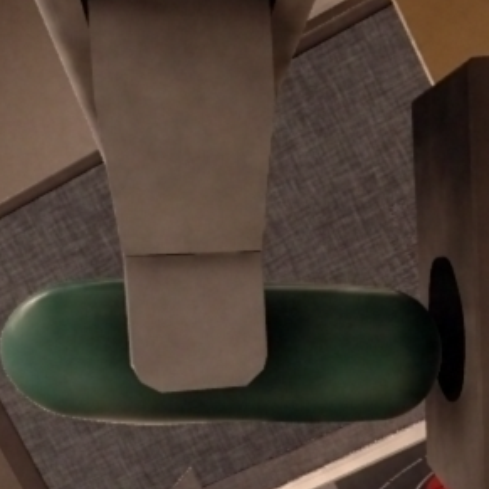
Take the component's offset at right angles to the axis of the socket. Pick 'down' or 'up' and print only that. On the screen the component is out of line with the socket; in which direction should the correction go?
up
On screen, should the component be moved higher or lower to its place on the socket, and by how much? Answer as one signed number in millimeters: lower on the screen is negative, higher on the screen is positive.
+4.4 mm
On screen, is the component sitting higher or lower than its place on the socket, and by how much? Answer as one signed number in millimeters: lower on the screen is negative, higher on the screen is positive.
-4.4 mm
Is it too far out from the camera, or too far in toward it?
Too far out from the camera, 2.1 mm.
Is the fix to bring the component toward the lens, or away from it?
Toward the lens, 2.1 mm.
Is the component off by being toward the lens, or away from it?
Away from the lens, 2.1 mm.
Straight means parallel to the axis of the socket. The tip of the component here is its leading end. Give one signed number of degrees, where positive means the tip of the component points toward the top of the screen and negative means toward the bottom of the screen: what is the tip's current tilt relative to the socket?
-5
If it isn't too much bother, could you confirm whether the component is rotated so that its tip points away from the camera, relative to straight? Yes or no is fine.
Yes
